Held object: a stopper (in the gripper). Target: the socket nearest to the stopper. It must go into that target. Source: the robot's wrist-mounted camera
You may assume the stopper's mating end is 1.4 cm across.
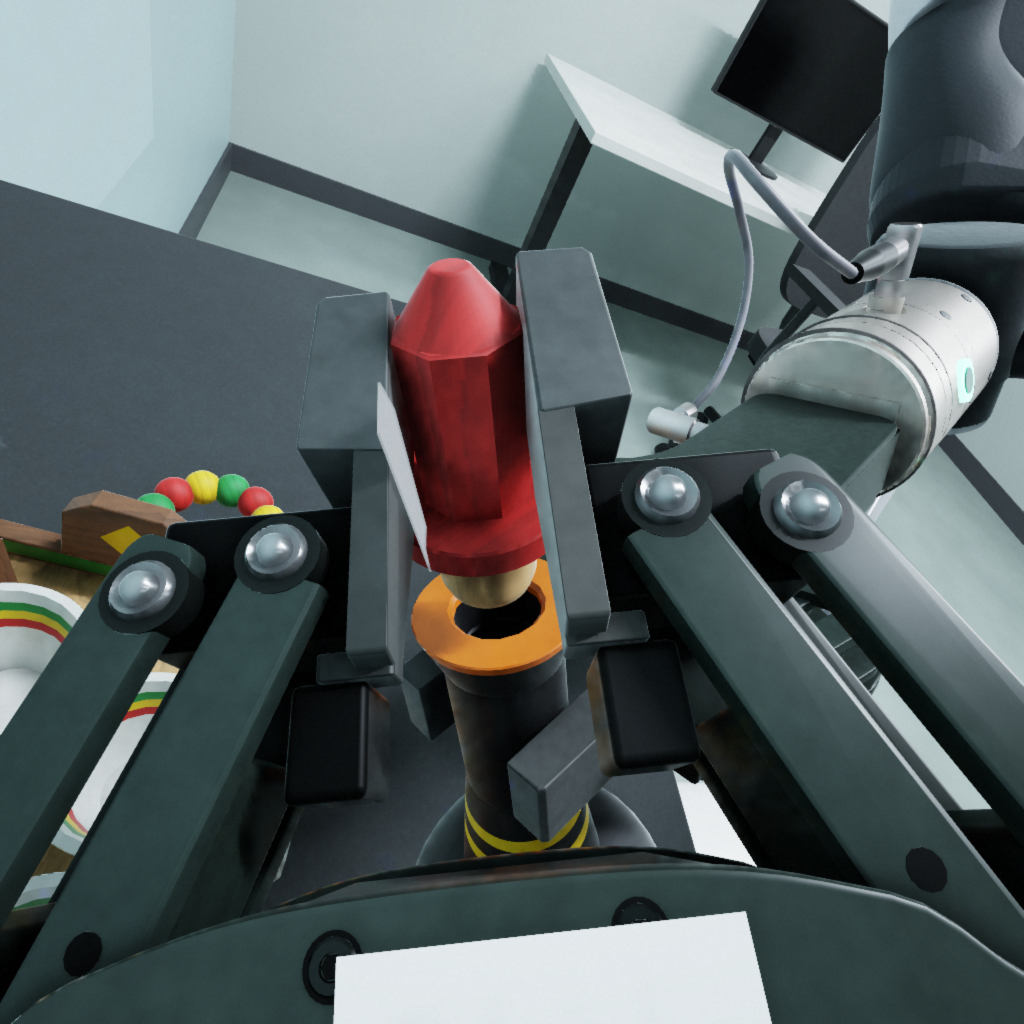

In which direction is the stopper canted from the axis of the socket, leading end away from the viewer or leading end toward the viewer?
away
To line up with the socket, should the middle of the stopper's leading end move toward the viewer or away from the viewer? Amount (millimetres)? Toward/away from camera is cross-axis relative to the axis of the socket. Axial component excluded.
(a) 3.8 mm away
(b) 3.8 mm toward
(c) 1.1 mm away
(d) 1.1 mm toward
a
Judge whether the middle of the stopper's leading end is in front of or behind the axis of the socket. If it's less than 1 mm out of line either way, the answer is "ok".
in front
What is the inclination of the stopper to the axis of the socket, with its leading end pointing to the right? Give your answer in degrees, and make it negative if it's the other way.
-1
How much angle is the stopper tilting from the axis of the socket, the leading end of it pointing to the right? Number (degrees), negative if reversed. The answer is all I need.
-1
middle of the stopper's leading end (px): [489, 574]
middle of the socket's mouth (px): [496, 604]
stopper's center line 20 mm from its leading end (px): [476, 472]
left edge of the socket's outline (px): [450, 611]
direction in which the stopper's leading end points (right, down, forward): [0.06, 0.71, 0.70]
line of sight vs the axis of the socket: 50°
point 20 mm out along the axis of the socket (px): [481, 497]
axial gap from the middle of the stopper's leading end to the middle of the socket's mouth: 8.9 mm
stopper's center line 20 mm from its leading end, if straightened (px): [471, 453]
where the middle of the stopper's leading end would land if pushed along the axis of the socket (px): [496, 620]
